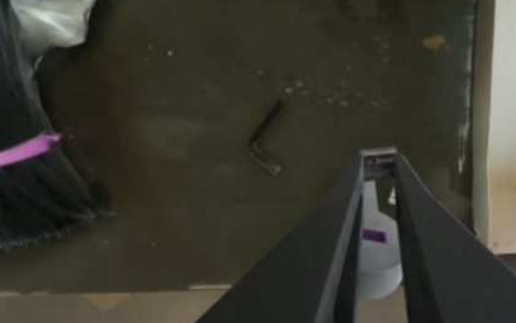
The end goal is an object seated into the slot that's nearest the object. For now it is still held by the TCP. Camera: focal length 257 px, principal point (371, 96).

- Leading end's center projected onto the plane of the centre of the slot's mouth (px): (365, 234)
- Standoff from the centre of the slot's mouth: 28 mm
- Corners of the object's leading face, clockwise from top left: (360, 178), (394, 173), (397, 178), (361, 183)
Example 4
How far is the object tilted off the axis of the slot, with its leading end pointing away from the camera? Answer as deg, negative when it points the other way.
4
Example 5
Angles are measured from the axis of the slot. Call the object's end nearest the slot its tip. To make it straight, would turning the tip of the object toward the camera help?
Yes
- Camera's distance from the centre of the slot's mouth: 13.2 cm
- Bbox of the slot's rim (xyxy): [346, 225, 385, 243]
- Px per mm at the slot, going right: 2.2
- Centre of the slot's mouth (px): (366, 234)
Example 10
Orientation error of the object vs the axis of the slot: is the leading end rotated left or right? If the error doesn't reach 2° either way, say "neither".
Right
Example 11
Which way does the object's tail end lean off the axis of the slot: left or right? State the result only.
Left
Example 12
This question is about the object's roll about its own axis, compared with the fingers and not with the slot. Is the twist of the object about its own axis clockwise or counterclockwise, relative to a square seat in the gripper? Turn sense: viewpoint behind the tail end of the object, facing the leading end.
Counterclockwise
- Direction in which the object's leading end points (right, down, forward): [0.04, 0.98, 0.22]
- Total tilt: 14°
